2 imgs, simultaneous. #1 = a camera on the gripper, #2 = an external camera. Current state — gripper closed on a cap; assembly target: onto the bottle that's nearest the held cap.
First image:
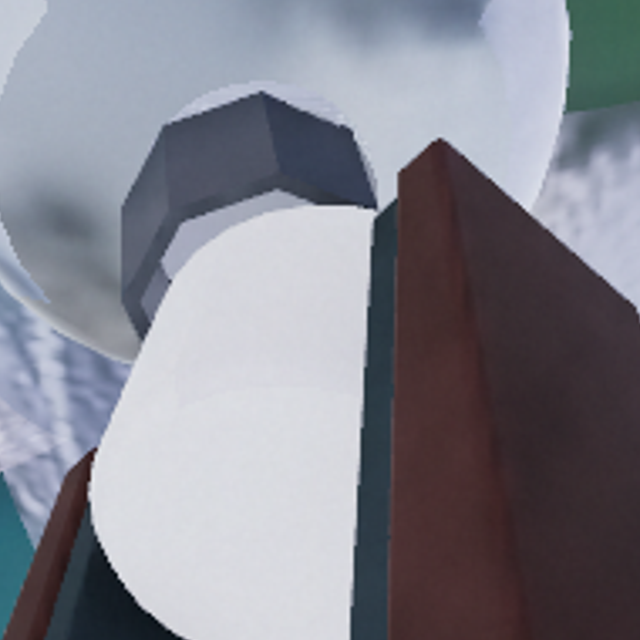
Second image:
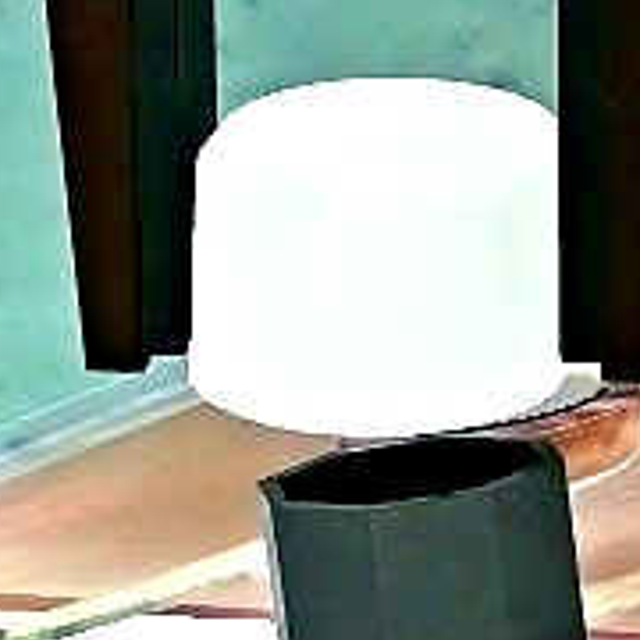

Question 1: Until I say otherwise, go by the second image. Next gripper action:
Tilt the cap's rear end 7.1 degrees left and 8.9 degrees farther from the camera, pivoting on its leading end. Shift the cap 1.2 mm right and 4.3 mm closer to the camera. Then push it straight on.
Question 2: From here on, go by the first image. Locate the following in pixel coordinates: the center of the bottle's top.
[268, 299]
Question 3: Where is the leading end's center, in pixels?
[332, 359]
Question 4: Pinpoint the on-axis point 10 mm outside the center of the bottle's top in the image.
[282, 373]
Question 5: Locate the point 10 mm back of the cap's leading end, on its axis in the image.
[324, 446]
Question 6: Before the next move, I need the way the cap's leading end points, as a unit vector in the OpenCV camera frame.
[0.04, -0.48, 0.87]
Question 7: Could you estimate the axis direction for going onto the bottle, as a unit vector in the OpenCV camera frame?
[-0.15, -0.47, 0.87]
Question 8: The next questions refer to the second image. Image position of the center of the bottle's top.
[407, 471]
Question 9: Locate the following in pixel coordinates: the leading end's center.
[377, 369]
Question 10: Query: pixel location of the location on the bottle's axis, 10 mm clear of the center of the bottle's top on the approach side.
[389, 338]
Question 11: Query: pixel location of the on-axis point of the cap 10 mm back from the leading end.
[377, 241]
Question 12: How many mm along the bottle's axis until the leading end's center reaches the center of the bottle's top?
7.0 mm
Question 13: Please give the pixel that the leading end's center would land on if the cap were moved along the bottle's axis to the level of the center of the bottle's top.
[389, 461]
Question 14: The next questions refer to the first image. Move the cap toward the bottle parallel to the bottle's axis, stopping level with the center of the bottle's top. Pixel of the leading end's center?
[320, 308]
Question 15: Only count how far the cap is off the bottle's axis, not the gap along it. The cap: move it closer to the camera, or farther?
Closer
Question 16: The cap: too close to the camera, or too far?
Too far
